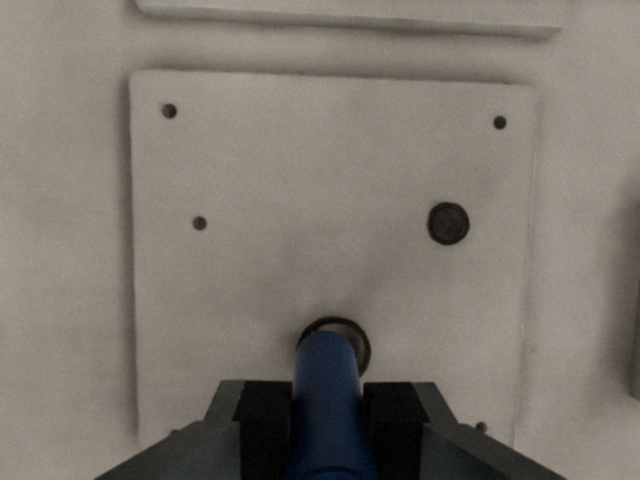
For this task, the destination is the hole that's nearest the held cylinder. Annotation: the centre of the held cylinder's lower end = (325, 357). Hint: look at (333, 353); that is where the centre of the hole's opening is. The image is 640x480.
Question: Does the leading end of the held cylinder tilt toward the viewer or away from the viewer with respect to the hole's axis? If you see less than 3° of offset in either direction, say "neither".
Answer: toward
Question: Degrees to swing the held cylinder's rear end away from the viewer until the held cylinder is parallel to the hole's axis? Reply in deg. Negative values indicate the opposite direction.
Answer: -6
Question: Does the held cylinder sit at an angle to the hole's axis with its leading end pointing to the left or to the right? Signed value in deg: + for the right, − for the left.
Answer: 5
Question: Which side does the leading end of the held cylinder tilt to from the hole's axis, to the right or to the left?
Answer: right
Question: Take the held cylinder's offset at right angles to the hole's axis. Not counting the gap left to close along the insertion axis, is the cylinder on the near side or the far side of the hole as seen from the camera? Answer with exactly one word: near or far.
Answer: near
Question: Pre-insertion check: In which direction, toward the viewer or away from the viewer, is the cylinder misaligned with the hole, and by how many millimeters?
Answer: Toward the viewer, 2.5 mm
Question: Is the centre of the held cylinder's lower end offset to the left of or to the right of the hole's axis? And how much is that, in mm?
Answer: left, 2.6 mm
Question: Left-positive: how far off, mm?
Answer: 2.6 mm
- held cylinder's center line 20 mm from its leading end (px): (327, 401)
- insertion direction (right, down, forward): [-0.08, -0.10, 0.99]
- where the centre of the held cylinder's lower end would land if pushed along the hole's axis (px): (322, 348)
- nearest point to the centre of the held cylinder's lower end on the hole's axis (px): (336, 363)
